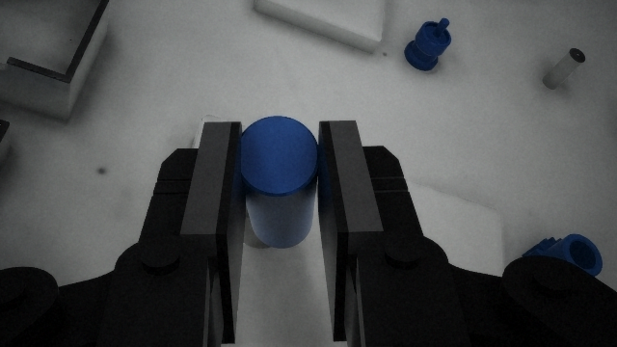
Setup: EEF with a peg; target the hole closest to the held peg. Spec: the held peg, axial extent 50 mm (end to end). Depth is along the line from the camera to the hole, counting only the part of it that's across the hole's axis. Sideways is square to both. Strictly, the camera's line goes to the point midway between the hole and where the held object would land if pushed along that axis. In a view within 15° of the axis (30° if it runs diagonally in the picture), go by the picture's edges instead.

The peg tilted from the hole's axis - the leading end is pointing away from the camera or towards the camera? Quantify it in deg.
22 degrees away

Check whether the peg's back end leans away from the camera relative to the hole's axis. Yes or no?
No

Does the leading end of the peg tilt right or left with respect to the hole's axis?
Right

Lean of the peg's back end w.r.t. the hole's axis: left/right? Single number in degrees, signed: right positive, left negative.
-9

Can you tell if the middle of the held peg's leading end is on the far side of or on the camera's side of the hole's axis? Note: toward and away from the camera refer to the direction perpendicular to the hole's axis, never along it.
Camera's side
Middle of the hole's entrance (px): (258, 221)
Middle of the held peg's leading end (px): (281, 218)
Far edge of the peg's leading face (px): (296, 192)
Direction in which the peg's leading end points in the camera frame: [-0.03, 0.30, 0.95]
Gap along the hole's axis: 19 mm
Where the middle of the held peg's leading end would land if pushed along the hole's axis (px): (261, 249)
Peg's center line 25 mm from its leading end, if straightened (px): (314, 168)
